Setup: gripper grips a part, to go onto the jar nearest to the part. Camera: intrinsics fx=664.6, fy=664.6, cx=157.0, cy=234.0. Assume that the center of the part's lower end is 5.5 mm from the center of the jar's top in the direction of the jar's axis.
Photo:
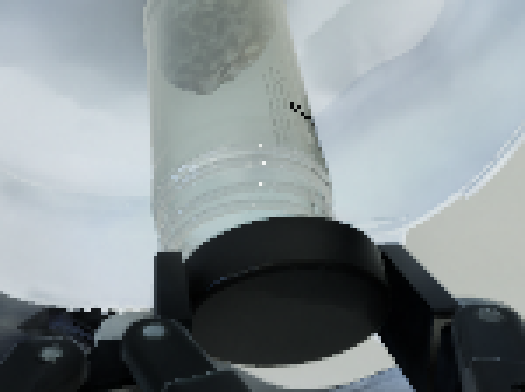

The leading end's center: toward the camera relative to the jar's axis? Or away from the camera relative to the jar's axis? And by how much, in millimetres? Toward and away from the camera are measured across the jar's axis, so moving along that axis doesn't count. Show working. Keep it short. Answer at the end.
Leading end at [277, 276], jar at [249, 257]
Gap along the axis ≈ 5.5 mm
Pushed straight on, it lands at [274, 258]
Its miss has a component of 5.0 px away from the camera
Scale that way ≈ 2.2 px/mm
Offset = 5.0 / 2.2 = 2.3 mm
=> 2.3 mm away
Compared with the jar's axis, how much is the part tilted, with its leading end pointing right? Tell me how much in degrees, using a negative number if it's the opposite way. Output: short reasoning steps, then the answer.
Leading end at [277, 276]
10 mm back along its center line: [283, 311]
If it were straight, that would be at [284, 311]
The difference has a component of 0.4 px left
At about 4.23 px/mm, that's 0.4 / 4.23 = 0.1 mm
Its tail end leans asin(0.1 / 10) = 1° that way, so its leading end points right
=> 1
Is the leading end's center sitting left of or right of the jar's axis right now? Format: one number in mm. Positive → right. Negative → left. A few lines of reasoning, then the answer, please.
Leading end at [277, 276], jar at [249, 257]
Gap along the axis ≈ 5.5 mm
Pushed straight on, it lands at [274, 258]
Its miss has a component of 24.8 px right
Scale that way ≈ 4.0 px/mm
Offset = 24.8 / 4.0 = 6.2 mm
=> 6.2
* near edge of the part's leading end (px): [269, 216]
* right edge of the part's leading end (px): [381, 262]
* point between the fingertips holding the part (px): [274, 278]
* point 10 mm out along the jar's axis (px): [254, 291]
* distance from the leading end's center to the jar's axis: 6.6 mm
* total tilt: 1°
